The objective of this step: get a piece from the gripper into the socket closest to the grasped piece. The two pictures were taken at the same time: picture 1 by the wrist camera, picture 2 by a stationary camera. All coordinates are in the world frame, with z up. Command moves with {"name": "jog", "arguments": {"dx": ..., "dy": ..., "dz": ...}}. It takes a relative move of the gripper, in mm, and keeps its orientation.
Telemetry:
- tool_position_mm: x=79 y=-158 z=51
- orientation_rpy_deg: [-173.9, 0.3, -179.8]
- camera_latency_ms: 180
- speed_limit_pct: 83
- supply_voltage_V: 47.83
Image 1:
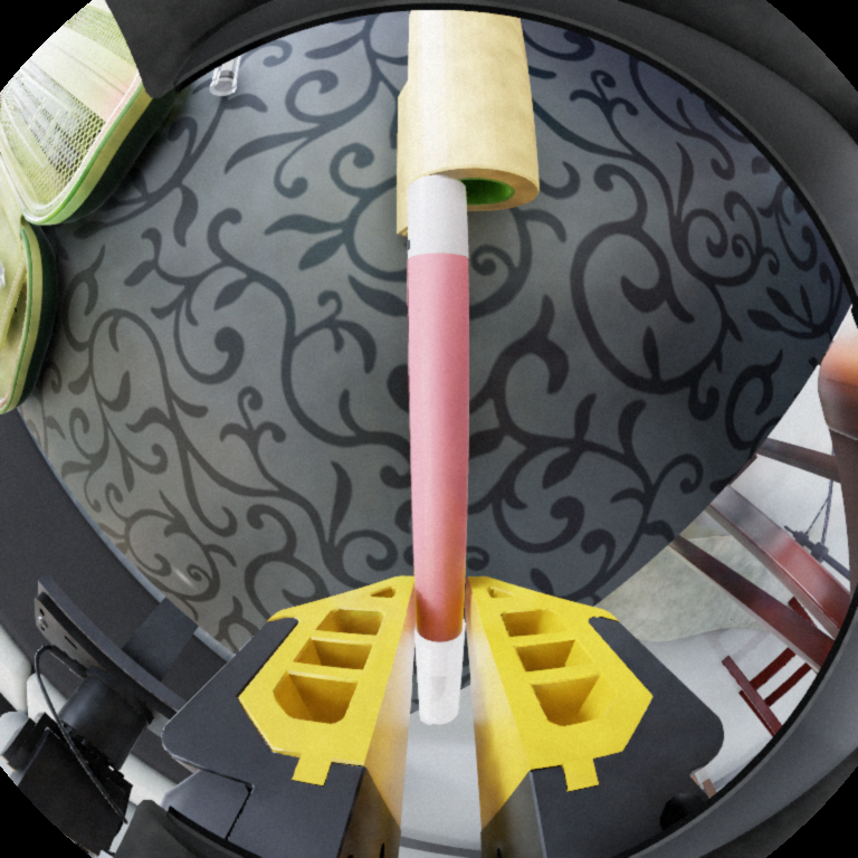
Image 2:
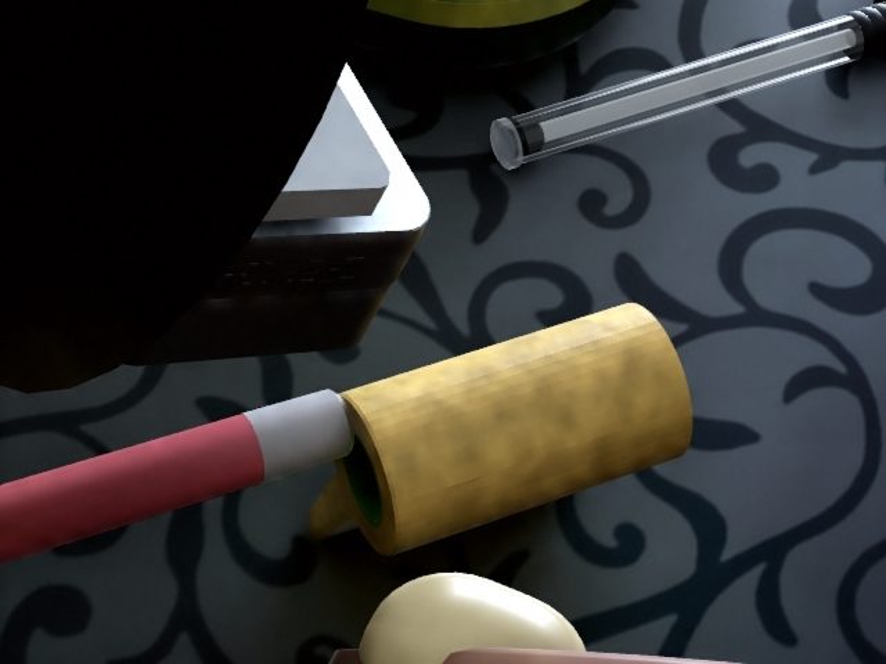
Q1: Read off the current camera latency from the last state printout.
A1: 180 ms
